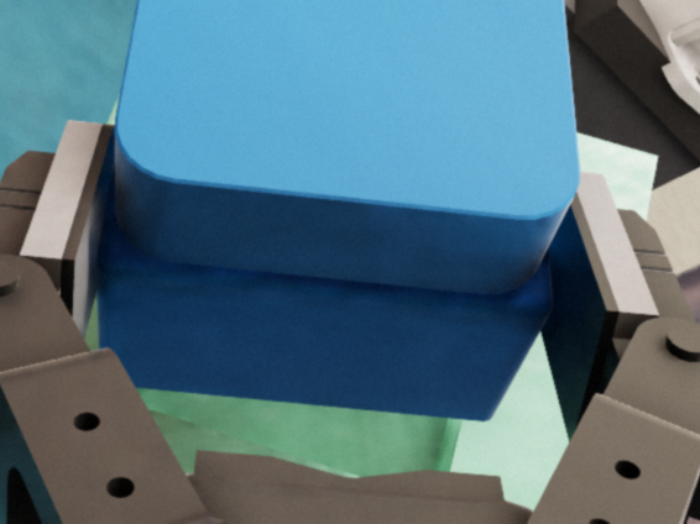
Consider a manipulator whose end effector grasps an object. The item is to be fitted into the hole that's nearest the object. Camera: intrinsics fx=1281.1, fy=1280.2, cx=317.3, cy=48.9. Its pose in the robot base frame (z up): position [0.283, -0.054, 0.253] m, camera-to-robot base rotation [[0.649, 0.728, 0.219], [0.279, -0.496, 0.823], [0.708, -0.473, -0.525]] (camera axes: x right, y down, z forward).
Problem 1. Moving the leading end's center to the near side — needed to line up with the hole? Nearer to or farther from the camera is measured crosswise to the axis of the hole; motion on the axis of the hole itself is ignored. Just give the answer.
yes

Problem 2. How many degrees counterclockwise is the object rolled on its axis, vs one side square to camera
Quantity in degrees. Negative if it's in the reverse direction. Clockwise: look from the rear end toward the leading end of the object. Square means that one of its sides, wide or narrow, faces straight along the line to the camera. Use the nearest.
7

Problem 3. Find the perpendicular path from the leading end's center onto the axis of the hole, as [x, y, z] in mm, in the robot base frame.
[2.3, 0.0, 1.6]

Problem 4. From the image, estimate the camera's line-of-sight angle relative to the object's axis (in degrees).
31°

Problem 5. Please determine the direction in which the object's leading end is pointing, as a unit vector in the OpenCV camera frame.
[-0.12, 0.62, 0.77]

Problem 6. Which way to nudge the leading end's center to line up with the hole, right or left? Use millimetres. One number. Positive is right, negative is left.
2.8

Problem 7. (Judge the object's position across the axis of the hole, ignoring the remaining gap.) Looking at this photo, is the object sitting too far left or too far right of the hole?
It's sitting too far left.

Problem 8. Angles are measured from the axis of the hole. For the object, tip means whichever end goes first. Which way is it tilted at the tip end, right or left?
left

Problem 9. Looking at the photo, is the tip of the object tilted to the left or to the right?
To the left.

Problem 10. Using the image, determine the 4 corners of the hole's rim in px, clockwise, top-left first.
(210, 81), (522, 173), (442, 502), (92, 391)

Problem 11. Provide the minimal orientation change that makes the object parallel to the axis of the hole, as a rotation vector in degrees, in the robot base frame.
[10, 0, 7]

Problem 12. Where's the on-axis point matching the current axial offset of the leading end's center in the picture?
(323, 237)

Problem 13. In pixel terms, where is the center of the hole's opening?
(317, 276)

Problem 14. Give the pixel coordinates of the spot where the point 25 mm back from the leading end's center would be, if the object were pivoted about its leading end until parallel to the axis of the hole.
(315, 179)

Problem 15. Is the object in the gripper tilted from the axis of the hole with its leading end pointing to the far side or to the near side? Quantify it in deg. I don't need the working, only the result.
near side, 12°

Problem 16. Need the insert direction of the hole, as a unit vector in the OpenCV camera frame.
[-0.05, 0.46, 0.88]

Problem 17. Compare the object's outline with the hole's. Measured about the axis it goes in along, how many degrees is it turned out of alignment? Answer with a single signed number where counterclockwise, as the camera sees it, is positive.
+13 degrees

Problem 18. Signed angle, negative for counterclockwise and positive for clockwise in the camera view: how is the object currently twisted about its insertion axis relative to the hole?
-13°

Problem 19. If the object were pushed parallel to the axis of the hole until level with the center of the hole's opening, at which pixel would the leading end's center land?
(303, 271)

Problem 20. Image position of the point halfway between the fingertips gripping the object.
(328, 202)

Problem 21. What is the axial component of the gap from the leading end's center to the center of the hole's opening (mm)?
23.1 mm

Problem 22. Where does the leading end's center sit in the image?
(309, 231)
